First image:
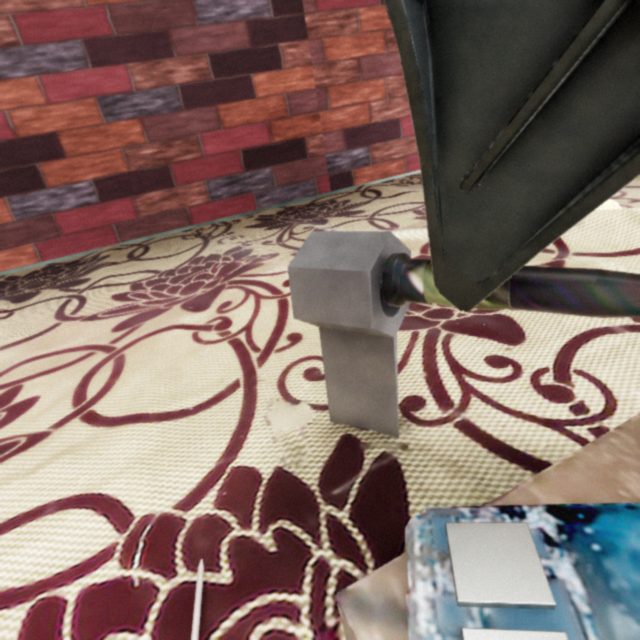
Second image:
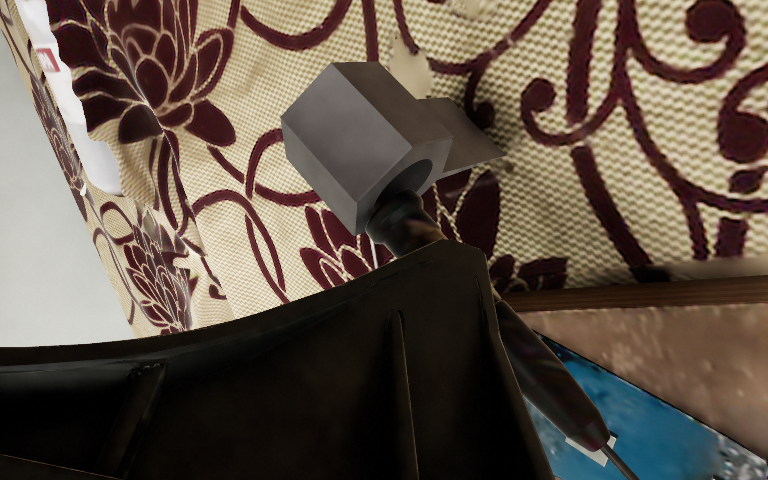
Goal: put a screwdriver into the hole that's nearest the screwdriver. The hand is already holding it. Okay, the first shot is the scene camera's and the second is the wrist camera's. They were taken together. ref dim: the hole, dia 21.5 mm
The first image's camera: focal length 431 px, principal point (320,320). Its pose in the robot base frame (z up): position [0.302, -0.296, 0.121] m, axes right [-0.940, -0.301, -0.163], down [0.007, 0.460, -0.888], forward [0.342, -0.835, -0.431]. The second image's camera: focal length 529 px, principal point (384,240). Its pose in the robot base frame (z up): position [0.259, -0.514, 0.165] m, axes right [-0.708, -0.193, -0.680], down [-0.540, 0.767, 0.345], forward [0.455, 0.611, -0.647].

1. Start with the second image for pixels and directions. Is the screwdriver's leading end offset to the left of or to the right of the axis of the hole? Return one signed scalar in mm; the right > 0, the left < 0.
-7
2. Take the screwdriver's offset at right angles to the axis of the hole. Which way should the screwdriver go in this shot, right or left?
It should go right.
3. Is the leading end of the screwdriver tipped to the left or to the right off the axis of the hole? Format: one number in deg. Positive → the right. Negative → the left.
0
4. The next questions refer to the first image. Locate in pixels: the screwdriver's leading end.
(392,279)
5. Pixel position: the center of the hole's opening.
(393,287)
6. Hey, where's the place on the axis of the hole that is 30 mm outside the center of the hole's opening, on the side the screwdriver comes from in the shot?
(481,293)
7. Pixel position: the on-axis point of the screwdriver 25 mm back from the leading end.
(467,284)
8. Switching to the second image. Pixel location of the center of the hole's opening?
(403,188)
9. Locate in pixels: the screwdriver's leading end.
(389,210)
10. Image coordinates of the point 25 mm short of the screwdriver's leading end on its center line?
(449,277)
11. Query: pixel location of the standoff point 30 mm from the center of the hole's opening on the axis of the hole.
(477,267)
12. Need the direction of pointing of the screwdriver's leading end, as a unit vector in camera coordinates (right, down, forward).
[-0.64, -0.72, 0.28]
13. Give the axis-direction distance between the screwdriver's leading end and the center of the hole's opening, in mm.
2
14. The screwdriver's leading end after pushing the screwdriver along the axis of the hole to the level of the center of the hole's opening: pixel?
(384,205)
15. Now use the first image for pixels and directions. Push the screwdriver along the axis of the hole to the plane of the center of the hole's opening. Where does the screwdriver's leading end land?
(386,279)
